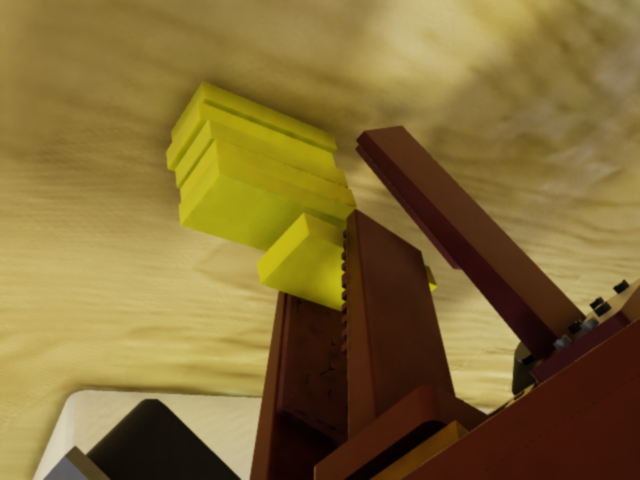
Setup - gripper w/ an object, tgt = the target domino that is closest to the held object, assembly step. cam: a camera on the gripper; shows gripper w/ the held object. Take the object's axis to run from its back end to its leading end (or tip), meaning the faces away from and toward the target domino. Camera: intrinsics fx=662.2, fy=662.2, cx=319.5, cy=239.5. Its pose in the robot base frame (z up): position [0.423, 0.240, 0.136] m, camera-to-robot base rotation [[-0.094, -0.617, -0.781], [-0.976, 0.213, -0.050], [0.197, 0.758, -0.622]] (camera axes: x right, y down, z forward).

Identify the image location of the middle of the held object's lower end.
x=346, y=264
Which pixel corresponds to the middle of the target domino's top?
x=274, y=226
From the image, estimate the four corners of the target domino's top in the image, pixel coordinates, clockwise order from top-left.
x=219, y=174, x=362, y=225, x=318, y=268, x=179, y=226
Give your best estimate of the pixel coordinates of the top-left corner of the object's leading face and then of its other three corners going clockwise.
x=303, y=211, x=429, y=266, x=382, y=307, x=255, y=262
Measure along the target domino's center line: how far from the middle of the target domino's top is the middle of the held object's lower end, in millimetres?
12 mm
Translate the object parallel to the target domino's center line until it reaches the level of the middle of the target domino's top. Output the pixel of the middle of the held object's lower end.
x=337, y=231
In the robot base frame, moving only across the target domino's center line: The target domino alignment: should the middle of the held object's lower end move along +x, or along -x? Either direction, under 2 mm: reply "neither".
+x
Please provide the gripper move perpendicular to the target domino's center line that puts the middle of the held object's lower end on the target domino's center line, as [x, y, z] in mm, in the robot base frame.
[7.9, 16.6, 0.0]
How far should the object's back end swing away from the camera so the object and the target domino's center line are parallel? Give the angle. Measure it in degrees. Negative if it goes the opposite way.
+3
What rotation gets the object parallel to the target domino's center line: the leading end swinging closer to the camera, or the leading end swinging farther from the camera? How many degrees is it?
closer, 3°
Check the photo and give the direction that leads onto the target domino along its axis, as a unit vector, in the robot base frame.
[0.00, 0.00, -1.00]
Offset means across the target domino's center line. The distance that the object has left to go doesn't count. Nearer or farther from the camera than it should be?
farther
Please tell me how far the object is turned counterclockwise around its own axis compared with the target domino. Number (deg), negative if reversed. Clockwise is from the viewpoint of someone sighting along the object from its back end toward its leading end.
-3
